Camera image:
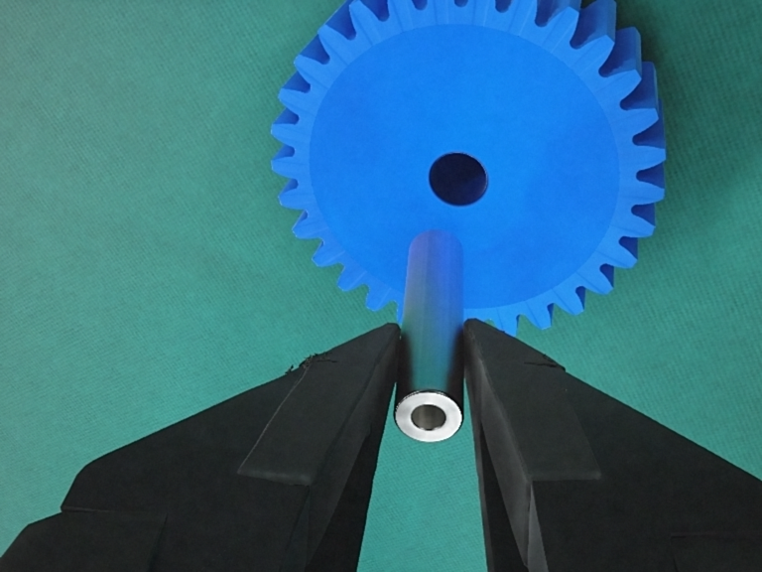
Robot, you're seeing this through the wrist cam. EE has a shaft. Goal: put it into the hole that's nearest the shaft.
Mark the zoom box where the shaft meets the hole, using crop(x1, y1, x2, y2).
crop(300, 110, 580, 390)
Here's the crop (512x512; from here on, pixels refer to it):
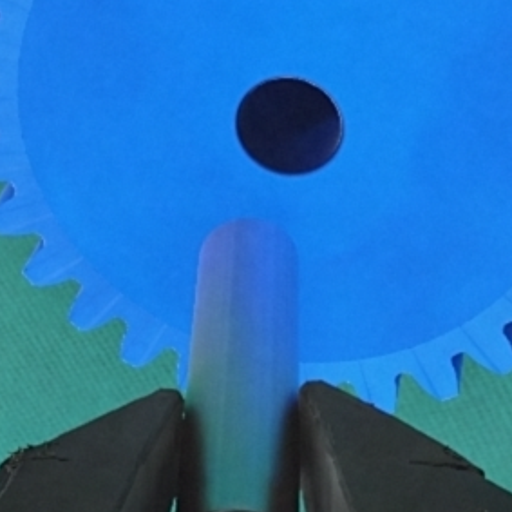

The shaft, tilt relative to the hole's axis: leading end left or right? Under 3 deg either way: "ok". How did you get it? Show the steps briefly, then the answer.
Leading end at [249, 259]
30 mm back along its center line: [241, 410]
If it were straight, that would be at [198, 404]
The difference has a component of 42.8 px right
At about 9.49 px/mm, that's 42.8 / 9.49 = 4.5 mm
Its rear end leans asin(4.5 / 30) = 9° that way, so its leading end points left
Answer: Left

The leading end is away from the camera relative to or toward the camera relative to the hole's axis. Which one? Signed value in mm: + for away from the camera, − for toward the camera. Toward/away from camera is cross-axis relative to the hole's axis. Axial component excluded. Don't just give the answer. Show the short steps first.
Leading end at [249, 259], hole at [289, 127]
Gap along the axis ≈ 29.5 mm
Pushed straight in, it lands at [287, 148]
Its miss has a component of 20.3 px away from the camera
Scale that way ≈ 6.59 px/mm
Offset = 20.3 / 6.59 = 3.1 mm
Answer: 3.1

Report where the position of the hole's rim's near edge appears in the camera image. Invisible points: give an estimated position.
[304, 82]

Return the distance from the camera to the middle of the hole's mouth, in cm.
21.6 cm

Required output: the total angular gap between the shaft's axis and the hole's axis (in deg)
9 deg
